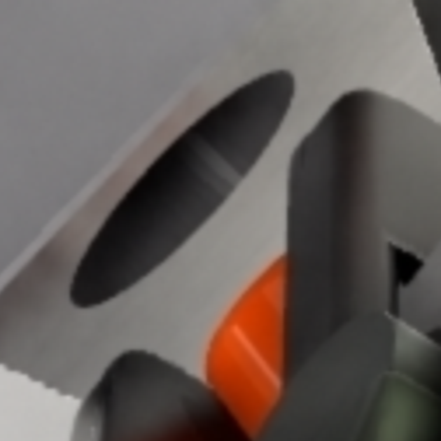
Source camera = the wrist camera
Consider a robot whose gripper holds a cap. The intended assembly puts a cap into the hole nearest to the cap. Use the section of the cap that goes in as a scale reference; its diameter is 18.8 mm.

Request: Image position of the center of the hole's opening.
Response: [184, 189]
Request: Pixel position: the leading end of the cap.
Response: [301, 294]
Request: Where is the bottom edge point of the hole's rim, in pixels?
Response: [75, 306]
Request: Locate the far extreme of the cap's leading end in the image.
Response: [330, 323]
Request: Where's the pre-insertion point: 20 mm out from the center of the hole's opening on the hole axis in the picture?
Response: [407, 399]
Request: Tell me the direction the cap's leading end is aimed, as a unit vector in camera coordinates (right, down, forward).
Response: [-0.65, -0.65, 0.39]
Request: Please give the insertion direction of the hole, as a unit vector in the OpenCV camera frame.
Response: [-0.73, -0.64, 0.24]
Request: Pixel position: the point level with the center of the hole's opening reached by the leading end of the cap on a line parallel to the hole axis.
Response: [195, 194]
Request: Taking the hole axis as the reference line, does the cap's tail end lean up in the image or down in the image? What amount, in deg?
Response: down, 5°
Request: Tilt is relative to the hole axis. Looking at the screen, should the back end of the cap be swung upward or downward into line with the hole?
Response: upward
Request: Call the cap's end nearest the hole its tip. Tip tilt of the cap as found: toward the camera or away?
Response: As found, the tip is tilted 8° away from the camera.
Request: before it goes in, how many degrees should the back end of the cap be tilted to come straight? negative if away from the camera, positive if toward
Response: -8°
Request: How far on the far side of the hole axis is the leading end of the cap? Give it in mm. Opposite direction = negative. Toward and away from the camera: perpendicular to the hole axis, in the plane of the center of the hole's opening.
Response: +3.0
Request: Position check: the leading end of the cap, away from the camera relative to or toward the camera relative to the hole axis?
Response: away
